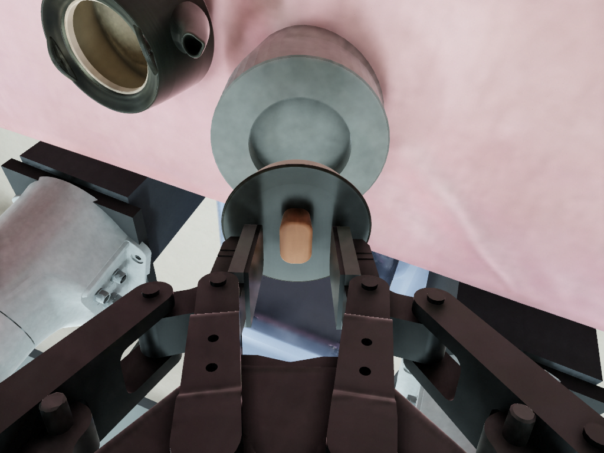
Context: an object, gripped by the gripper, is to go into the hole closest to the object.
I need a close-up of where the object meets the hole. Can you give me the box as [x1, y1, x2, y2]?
[110, 0, 480, 370]
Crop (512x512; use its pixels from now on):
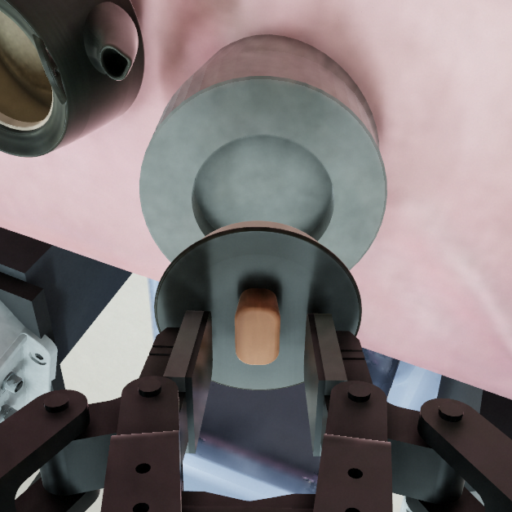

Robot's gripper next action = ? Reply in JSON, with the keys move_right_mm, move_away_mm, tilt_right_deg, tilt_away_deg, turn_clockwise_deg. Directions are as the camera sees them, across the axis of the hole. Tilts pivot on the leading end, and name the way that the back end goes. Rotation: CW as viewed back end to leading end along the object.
{"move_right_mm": -0.1, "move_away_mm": 12.5, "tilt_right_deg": -1, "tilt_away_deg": 0, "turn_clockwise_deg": 0}

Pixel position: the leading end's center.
(258, 290)

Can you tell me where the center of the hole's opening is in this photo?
(262, 204)

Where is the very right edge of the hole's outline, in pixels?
(333, 207)

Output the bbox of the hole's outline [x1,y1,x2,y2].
[191, 134, 334, 263]

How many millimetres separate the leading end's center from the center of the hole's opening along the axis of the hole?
79.6 mm

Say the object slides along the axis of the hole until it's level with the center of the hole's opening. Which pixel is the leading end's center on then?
(264, 177)

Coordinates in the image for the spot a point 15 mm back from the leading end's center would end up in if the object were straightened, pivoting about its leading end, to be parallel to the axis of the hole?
(257, 321)

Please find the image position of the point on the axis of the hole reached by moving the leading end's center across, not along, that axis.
(256, 322)
